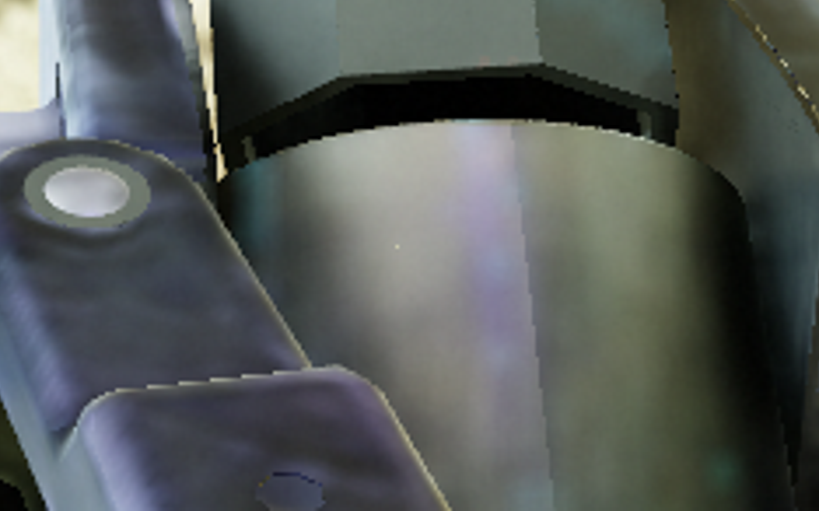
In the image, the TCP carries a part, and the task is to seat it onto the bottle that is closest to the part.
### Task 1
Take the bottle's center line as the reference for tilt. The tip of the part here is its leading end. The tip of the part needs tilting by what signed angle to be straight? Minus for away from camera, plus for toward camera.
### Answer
+2°
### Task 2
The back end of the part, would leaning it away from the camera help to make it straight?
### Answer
Yes
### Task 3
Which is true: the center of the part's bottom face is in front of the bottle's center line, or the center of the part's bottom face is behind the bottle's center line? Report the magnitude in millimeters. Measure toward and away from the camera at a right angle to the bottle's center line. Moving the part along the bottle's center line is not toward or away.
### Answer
behind, 3.2 mm
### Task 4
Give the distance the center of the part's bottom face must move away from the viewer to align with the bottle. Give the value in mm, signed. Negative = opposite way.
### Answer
-3.2
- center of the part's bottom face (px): (452, 235)
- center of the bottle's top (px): (446, 159)
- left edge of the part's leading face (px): (168, 251)
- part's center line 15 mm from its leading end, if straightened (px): (478, 503)
